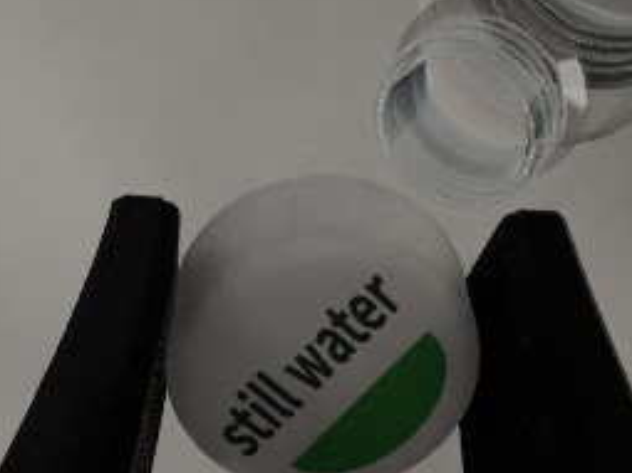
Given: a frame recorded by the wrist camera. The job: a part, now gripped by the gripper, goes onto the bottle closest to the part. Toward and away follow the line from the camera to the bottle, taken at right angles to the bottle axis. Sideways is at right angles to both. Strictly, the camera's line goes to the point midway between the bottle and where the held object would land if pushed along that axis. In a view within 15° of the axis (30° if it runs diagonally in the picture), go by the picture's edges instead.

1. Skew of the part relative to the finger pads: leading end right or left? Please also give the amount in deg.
0°

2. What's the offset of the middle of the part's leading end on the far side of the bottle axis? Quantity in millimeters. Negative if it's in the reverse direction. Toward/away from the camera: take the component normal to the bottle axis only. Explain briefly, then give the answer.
Leading end at (321, 302), bottle at (451, 131)
Gap along the axis ≈ 42.0 mm
Pushed straight on, it lands at (448, 147)
Its miss has a component of 14.1 px farther from the camera
Scale that way ≈ 5.94 px/mm
Offset = 14.1 / 5.94 = 2.4 mm
Answer: 2.4
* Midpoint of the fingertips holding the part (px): (327, 263)
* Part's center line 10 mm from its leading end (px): (323, 362)
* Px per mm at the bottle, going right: 7.0
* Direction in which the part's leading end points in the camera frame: [-0.08, -0.35, 0.93]
